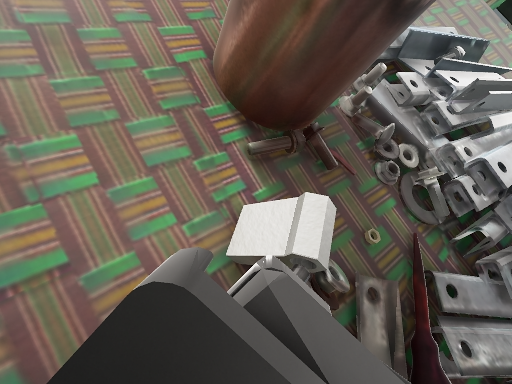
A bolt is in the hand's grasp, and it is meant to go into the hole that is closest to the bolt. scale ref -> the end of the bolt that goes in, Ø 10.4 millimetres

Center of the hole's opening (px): (303, 263)
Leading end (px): (302, 268)
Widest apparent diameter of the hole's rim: 28 px
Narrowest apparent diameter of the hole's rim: 9 px
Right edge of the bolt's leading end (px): (311, 274)
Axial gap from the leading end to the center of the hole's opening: 2.2 mm
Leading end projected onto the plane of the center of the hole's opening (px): (303, 264)
